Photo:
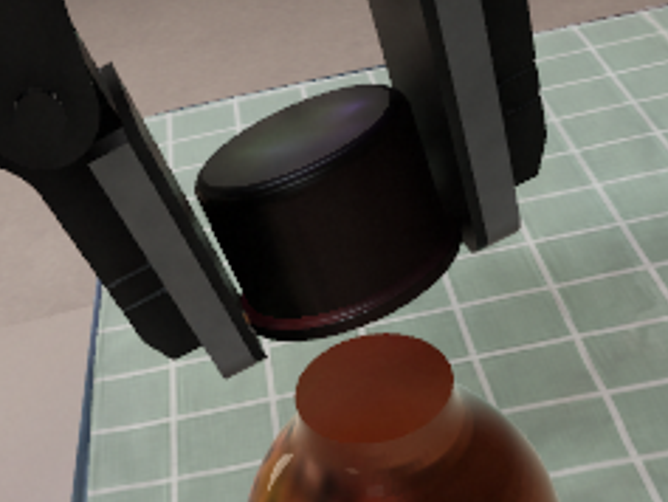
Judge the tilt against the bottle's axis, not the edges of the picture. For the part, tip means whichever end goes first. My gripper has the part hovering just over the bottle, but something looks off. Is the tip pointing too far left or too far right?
Too far right.

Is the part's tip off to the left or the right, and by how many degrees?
The right, 11°

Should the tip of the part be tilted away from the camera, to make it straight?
Yes

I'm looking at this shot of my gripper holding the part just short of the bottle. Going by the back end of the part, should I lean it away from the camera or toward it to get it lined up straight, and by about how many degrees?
Toward the camera, 9°

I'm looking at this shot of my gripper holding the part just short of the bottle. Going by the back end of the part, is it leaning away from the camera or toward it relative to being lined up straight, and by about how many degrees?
Away from the camera, 9°
